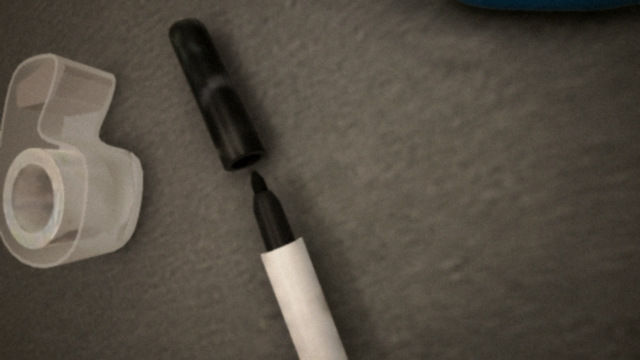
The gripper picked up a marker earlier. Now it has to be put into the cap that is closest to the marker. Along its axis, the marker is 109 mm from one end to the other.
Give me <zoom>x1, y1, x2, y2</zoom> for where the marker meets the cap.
<zoom>150, 110, 320, 280</zoom>
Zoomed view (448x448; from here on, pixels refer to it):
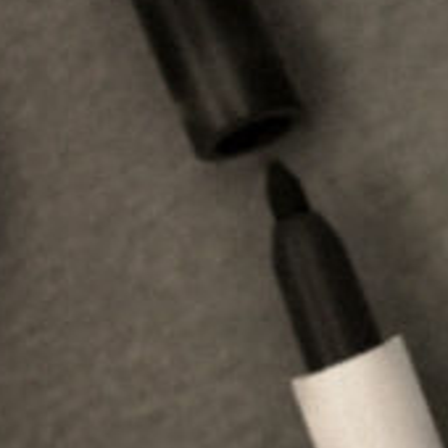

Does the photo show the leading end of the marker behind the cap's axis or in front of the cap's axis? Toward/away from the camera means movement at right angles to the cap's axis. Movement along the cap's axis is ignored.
in front

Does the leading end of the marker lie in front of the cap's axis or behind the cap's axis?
in front

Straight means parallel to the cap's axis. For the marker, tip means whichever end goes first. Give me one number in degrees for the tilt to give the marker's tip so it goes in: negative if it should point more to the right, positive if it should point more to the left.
+4°

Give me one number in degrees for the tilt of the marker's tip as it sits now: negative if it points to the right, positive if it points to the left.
-4°

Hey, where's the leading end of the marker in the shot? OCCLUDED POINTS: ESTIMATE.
(273, 162)

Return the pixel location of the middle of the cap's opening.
(254, 135)

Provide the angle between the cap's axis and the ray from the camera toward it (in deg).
73

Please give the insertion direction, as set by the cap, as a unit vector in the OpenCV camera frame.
[-0.44, -0.89, 0.12]

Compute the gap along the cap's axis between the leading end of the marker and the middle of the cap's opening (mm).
6.2

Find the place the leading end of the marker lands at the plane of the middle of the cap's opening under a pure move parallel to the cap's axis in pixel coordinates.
(249, 113)
